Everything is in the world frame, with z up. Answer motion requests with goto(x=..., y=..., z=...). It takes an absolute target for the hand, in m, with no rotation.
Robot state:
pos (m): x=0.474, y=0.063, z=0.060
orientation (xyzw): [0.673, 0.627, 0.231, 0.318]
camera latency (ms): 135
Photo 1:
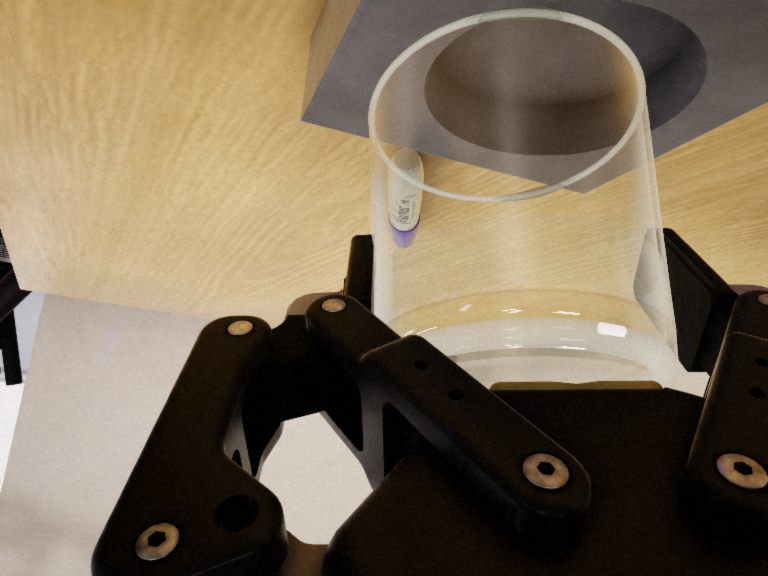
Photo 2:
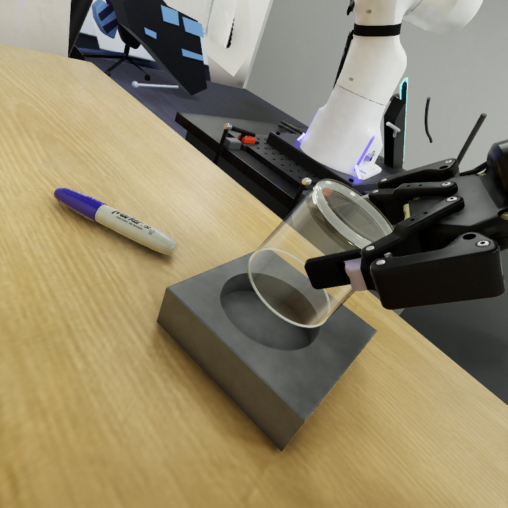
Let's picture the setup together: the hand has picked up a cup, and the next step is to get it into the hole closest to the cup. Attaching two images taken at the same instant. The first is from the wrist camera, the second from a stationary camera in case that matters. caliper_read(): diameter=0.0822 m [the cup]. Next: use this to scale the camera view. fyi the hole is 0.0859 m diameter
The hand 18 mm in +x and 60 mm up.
goto(x=0.492, y=0.063, z=0.120)
